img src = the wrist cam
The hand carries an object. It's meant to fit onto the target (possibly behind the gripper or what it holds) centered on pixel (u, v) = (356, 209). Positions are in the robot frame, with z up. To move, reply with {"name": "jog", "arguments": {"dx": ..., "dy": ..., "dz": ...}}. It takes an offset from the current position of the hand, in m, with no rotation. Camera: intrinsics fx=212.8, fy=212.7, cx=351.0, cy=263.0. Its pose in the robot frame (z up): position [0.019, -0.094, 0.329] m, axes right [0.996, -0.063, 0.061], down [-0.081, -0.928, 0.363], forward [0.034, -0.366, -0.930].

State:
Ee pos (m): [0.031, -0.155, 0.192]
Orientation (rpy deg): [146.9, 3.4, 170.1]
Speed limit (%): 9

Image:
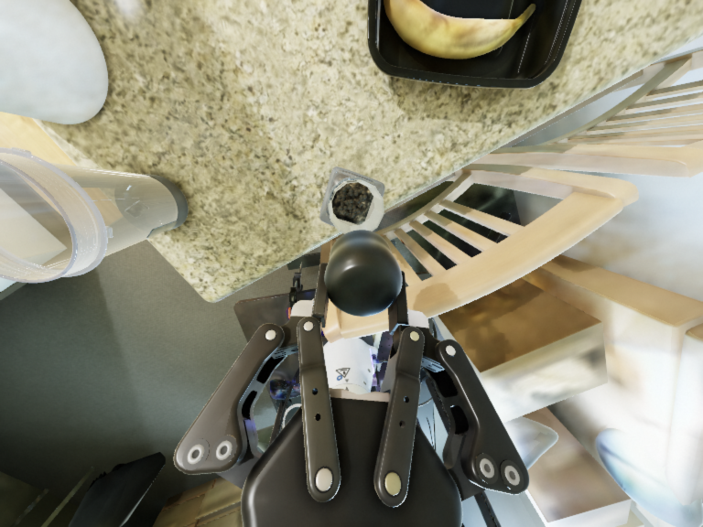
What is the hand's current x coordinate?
0.031 m
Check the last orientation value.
[146.9, 3.4, 170.1]
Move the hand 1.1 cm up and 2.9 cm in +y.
{"name": "jog", "arguments": {"dx": 0.000, "dy": 0.029, "dz": 0.011}}
